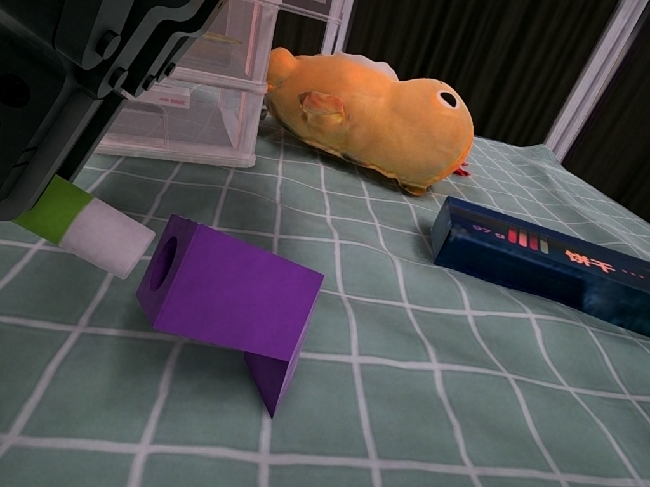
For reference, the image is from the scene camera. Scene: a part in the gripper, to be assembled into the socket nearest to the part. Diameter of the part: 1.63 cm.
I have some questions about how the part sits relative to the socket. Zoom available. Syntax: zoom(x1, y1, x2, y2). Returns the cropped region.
zoom(10, 100, 230, 320)
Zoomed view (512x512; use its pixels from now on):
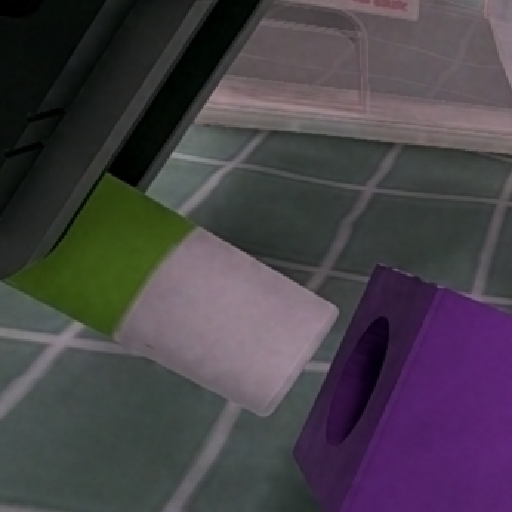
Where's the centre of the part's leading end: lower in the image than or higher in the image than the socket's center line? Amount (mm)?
0.0 mm
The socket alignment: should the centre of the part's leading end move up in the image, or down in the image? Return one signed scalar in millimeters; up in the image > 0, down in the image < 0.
0.0
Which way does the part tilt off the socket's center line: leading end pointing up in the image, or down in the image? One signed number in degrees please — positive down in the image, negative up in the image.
11
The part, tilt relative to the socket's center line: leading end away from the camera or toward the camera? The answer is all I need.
Toward
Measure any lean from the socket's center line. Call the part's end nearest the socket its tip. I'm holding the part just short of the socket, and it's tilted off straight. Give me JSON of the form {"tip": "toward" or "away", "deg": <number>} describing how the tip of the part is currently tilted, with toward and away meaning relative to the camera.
{"tip": "toward", "deg": 10}
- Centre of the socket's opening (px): (356, 380)
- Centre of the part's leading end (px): (305, 363)
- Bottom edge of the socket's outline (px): (329, 447)
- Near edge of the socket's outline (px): (375, 387)
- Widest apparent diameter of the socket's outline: 142 px
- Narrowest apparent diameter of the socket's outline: 36 px
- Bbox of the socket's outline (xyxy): [325, 315, 389, 447]
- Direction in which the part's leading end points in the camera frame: [0.76, 0.53, 0.37]
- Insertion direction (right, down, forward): [0.75, 0.36, 0.55]
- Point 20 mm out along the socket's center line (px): (192, 325)
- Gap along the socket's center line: 6.7 mm
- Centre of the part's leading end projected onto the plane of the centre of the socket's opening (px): (356, 381)
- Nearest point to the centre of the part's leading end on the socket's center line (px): (305, 363)
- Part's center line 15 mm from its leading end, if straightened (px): (177, 320)
